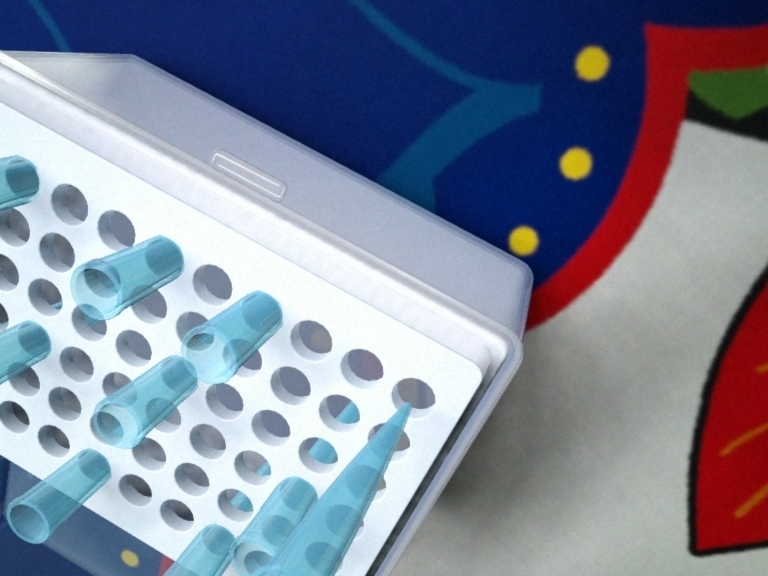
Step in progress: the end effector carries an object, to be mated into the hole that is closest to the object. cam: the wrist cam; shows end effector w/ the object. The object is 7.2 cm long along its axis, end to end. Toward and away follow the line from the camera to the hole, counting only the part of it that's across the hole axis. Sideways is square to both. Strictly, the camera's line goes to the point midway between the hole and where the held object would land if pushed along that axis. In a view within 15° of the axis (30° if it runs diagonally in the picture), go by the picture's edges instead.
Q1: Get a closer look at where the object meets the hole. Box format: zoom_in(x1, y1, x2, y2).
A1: zoom_in(290, 330, 470, 510)
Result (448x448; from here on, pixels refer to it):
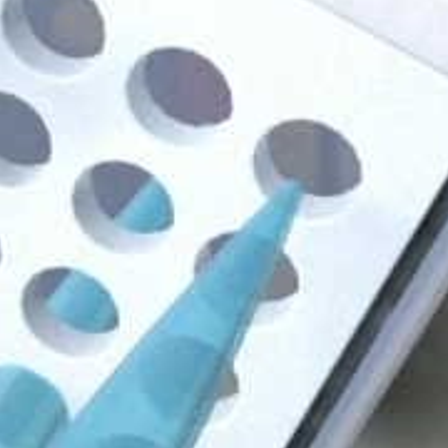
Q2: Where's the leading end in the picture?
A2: x=294, y=189
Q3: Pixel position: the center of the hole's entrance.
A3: x=307, y=171
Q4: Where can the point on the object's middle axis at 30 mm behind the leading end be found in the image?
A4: x=152, y=409
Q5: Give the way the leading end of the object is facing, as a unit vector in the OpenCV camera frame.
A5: [0.29, -0.24, 0.93]
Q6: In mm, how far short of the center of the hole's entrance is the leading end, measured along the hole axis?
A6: 2.4 mm
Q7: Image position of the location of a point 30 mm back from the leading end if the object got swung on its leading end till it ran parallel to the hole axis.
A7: x=162, y=445
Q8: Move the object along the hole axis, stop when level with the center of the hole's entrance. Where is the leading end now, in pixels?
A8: x=302, y=173
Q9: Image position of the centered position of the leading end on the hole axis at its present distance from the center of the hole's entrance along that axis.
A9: x=299, y=187
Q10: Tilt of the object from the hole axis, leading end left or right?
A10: Right
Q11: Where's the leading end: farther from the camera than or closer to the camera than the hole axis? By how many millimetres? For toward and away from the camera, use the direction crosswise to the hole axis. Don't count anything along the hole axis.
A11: Farther, 0.4 mm
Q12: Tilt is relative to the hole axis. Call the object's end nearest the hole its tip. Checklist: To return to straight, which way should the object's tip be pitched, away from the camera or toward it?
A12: The tip should be pitched 3° toward the camera.
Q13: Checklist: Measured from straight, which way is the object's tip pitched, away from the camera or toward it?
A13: The tip is pitched 3° away from the camera.
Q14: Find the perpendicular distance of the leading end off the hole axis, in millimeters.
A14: 0.4 mm
